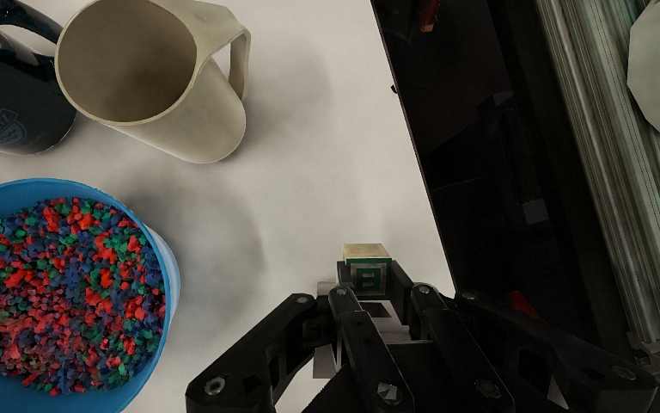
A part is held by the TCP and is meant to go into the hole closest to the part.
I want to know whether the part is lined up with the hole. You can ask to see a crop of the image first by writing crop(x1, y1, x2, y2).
crop(320, 240, 420, 340)
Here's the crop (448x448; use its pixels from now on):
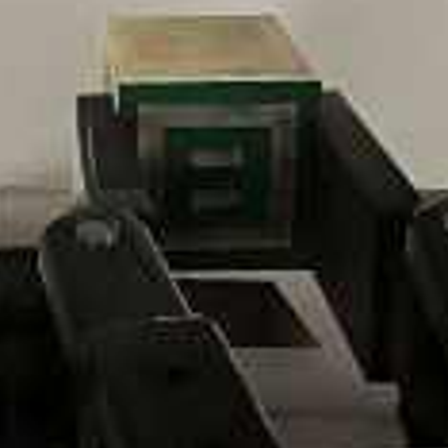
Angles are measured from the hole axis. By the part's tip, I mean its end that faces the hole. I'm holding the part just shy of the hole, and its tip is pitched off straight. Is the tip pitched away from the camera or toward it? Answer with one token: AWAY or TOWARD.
AWAY
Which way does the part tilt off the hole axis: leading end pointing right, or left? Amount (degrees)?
left, 0.4°
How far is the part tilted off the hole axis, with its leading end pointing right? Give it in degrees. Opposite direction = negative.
-0.4
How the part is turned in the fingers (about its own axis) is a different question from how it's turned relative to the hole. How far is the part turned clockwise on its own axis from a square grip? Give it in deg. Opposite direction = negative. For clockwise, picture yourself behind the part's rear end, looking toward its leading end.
+0.1
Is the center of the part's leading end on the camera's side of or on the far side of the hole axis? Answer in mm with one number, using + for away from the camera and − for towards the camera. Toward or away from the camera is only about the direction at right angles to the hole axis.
+7
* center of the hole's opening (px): x=196, y=309
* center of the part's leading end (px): x=197, y=220
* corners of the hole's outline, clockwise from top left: x=88, y=276, x=273, y=280, x=323, y=349, x=104, y=344
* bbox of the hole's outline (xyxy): [88, 276, 323, 349]
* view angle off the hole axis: 72.3°
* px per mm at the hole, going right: 6.9
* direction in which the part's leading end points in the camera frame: [0.00, 0.98, 0.20]
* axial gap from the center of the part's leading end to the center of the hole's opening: 11 mm
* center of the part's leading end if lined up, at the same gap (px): x=198, y=232
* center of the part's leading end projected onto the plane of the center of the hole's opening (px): x=196, y=294
